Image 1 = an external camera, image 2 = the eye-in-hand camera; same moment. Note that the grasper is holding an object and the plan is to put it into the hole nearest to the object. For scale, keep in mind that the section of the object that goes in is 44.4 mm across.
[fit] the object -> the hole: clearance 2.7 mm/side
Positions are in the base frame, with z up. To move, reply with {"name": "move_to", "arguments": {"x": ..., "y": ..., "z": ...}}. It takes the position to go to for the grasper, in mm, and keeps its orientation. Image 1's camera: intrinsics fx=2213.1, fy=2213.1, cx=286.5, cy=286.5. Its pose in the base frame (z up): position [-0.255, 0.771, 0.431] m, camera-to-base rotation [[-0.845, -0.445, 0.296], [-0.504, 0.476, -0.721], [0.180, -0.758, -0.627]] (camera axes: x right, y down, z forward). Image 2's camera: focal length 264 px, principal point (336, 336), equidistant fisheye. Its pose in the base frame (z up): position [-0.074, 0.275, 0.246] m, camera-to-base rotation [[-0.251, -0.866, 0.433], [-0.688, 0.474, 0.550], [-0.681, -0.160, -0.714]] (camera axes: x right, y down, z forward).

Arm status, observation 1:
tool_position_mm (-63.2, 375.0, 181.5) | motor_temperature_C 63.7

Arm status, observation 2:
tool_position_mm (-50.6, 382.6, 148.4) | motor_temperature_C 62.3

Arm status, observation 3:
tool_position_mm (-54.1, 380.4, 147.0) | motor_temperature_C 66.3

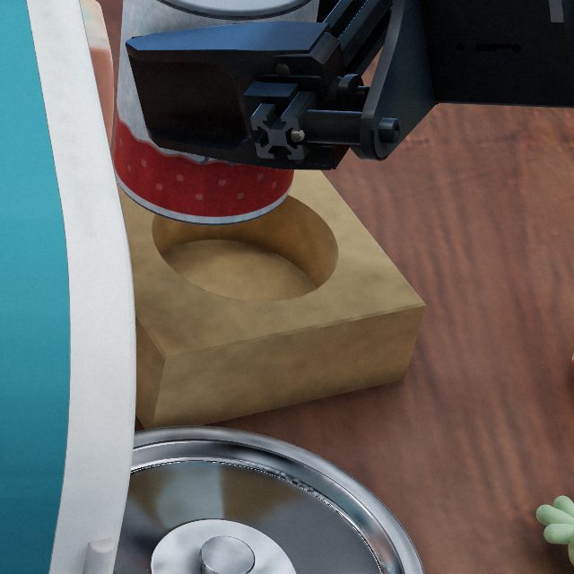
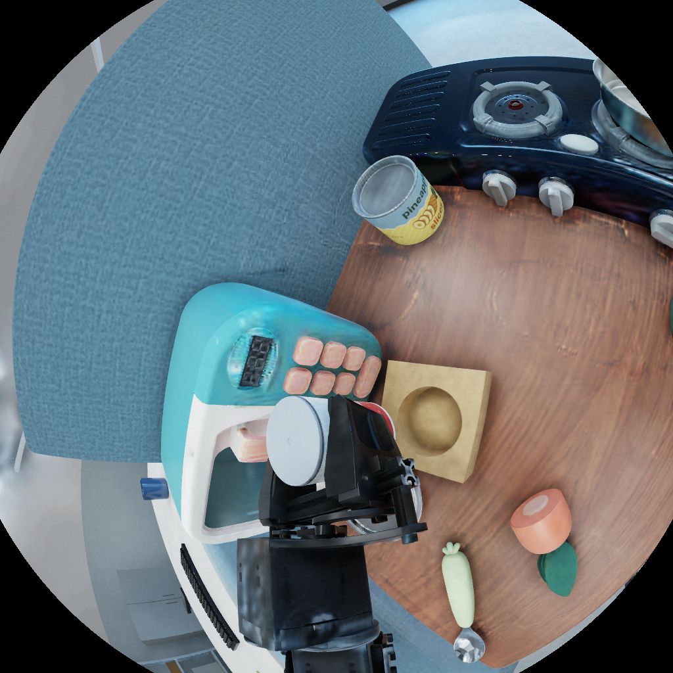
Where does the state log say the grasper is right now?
(-54.1, 380.4, 147.0)
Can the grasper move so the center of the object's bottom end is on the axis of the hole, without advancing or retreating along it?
{"name": "move_to", "arguments": {"x": -57.1, "y": 353.6, "z": 147.0}}
